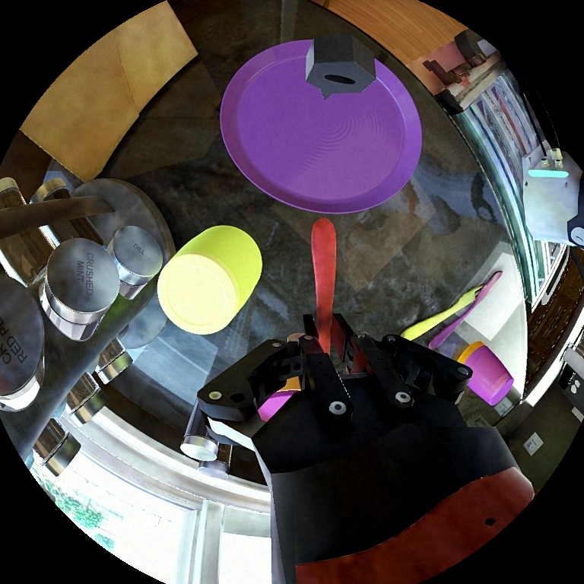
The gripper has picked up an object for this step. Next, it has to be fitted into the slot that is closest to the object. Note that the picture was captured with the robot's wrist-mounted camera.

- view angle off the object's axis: 81.6°
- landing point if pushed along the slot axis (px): [327, 78]
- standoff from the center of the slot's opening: 118 mm
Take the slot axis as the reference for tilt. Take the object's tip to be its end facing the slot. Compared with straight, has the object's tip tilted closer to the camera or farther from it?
Farther from the camera.
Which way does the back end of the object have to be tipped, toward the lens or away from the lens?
Away from the lens
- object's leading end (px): [323, 217]
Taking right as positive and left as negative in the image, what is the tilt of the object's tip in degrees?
-3.6°
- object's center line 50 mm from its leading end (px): [322, 285]
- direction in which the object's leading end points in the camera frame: [0.00, -0.98, -0.19]
